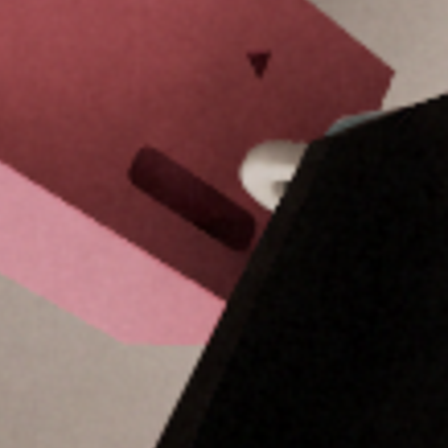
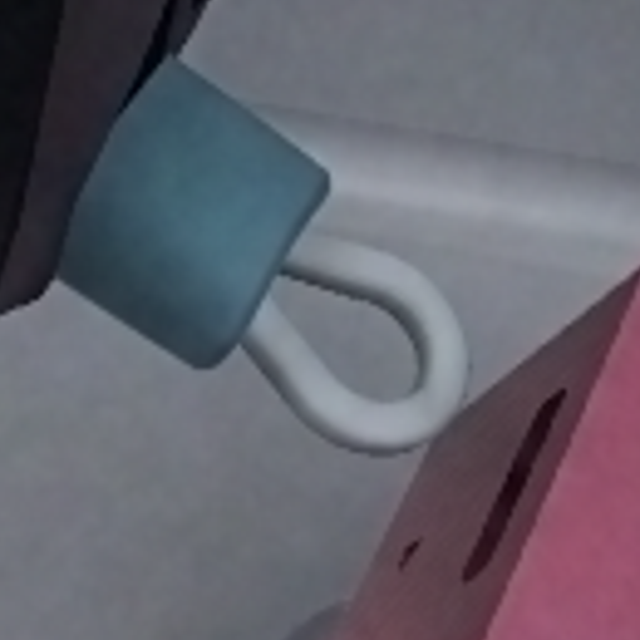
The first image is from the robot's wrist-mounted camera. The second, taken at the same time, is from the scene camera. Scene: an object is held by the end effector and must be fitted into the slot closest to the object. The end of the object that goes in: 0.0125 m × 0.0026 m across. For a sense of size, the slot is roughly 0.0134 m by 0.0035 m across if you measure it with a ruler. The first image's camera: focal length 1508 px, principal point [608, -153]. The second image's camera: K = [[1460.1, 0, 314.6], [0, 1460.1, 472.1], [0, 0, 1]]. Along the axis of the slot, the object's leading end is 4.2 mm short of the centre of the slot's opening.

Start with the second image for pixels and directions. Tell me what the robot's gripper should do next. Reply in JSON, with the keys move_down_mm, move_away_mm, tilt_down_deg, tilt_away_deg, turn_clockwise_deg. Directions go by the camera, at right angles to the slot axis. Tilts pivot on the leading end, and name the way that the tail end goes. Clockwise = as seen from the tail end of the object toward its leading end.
{"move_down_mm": 1.6, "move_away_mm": -3.6, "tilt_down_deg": 0, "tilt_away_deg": 1, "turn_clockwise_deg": 1}
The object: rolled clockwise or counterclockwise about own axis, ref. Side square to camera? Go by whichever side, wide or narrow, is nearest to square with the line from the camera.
Counterclockwise
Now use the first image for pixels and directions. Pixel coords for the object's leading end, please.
[267, 193]
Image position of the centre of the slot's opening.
[194, 200]
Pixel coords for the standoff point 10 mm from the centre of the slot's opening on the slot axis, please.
[275, 193]
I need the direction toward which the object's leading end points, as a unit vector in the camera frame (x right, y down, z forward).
[-0.78, 0.18, 0.60]
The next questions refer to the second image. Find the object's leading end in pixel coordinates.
[457, 410]
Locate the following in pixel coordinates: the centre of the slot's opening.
[514, 483]
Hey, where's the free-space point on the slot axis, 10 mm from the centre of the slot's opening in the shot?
[365, 382]
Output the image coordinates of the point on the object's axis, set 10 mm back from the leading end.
[313, 311]
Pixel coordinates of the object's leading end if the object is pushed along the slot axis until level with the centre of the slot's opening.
[516, 450]
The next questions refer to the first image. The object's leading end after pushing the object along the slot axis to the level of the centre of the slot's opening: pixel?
[234, 196]
